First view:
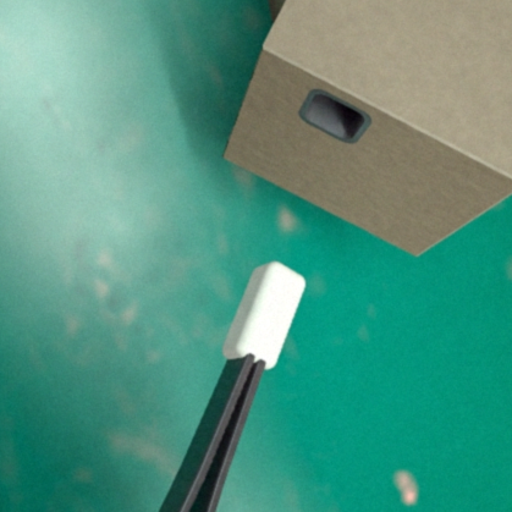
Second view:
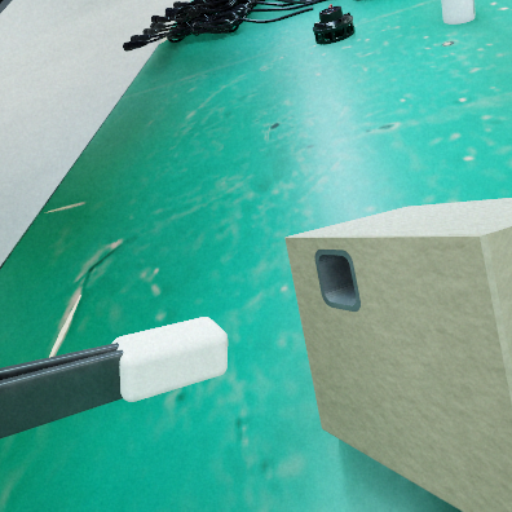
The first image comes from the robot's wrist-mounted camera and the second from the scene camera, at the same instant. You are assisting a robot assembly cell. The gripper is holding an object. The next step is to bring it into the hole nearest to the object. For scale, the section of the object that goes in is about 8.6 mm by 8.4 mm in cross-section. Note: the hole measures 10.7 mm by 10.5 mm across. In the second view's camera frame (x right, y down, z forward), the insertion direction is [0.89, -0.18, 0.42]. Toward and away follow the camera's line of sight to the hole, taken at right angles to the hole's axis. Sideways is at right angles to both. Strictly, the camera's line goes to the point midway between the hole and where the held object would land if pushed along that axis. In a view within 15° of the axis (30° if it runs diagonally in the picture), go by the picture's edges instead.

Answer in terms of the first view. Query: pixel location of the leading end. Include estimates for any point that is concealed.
[281, 271]
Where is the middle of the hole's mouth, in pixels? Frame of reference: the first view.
[334, 117]
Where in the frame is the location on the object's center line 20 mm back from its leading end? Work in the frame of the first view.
[243, 368]
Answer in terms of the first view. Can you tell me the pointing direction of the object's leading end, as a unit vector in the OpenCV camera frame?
[0.36, -0.89, 0.28]
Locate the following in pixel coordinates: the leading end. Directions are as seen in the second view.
[219, 343]
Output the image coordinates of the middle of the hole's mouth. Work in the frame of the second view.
[336, 279]
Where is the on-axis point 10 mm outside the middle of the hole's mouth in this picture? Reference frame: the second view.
[298, 291]
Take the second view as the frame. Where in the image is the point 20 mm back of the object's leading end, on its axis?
[110, 373]
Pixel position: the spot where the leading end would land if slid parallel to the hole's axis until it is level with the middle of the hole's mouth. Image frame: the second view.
[351, 298]
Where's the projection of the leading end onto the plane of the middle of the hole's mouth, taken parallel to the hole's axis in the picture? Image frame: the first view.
[345, 135]
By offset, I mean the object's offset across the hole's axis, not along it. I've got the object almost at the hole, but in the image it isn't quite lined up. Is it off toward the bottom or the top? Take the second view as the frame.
bottom
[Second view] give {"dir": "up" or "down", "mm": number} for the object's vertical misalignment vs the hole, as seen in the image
{"dir": "down", "mm": 4.6}
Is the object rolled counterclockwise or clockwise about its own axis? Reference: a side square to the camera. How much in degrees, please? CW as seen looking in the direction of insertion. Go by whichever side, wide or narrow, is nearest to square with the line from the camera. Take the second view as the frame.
33° clockwise
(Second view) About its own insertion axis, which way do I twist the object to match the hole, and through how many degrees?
Counterclockwise, through 17 degrees.
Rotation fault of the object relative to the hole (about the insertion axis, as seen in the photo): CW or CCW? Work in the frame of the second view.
CW
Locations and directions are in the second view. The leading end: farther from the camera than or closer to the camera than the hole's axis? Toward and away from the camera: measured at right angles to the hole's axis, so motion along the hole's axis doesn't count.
closer
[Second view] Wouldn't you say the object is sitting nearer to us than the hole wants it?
Yes
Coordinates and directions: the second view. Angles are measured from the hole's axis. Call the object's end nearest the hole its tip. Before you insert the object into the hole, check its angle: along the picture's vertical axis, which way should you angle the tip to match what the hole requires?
Up
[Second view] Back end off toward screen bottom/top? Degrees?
Toward screen top, 3°
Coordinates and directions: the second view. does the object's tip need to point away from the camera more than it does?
no
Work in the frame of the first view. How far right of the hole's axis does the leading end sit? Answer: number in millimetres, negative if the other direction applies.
+3.5
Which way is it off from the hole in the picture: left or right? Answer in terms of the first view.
Right
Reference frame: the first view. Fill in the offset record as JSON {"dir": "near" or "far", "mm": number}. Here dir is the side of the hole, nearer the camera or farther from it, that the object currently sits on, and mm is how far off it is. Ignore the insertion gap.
{"dir": "far", "mm": 4.0}
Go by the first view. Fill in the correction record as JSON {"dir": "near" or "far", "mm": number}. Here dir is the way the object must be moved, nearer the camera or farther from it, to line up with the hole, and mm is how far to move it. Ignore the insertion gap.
{"dir": "near", "mm": 4.0}
